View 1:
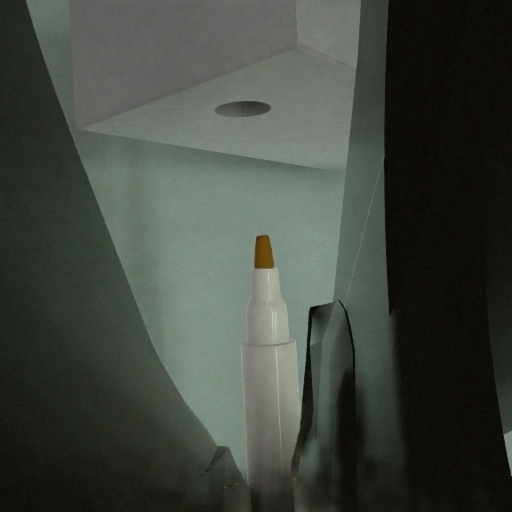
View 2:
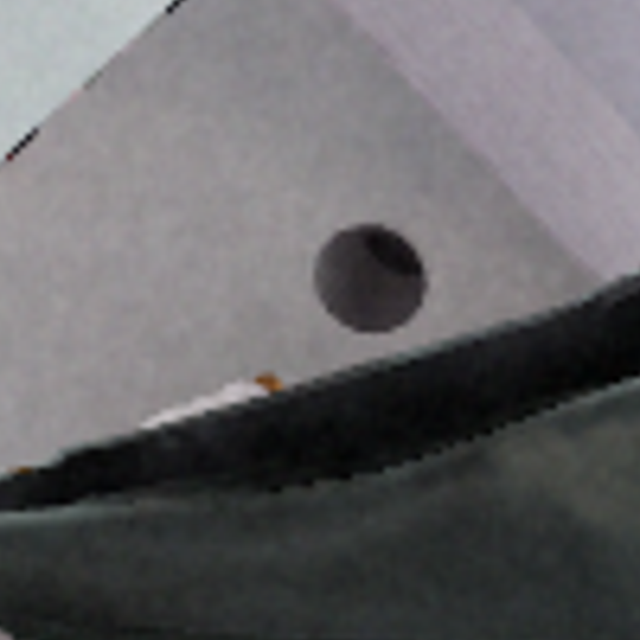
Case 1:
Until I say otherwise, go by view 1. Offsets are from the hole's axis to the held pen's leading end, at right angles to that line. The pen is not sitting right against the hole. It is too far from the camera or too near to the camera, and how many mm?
Too far from the camera, by 2.6 mm.
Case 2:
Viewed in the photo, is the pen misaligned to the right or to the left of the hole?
Right
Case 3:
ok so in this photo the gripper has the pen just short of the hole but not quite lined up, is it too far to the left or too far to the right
too far to the right
